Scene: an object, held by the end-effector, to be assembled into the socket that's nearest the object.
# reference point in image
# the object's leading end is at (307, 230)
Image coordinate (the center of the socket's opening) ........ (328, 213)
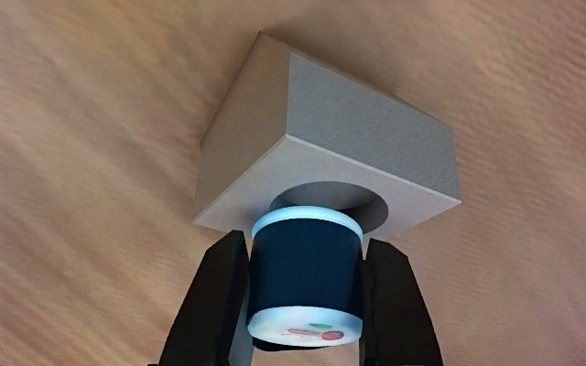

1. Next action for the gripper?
Shift the object 6.0 mm right and 6.3 mm closer to the camera. Then guide it straight in.
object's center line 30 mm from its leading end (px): (304, 335)
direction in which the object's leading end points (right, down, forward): [0.04, -0.87, 0.49]
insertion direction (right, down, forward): [0.04, -0.87, 0.49]
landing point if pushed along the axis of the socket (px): (307, 222)
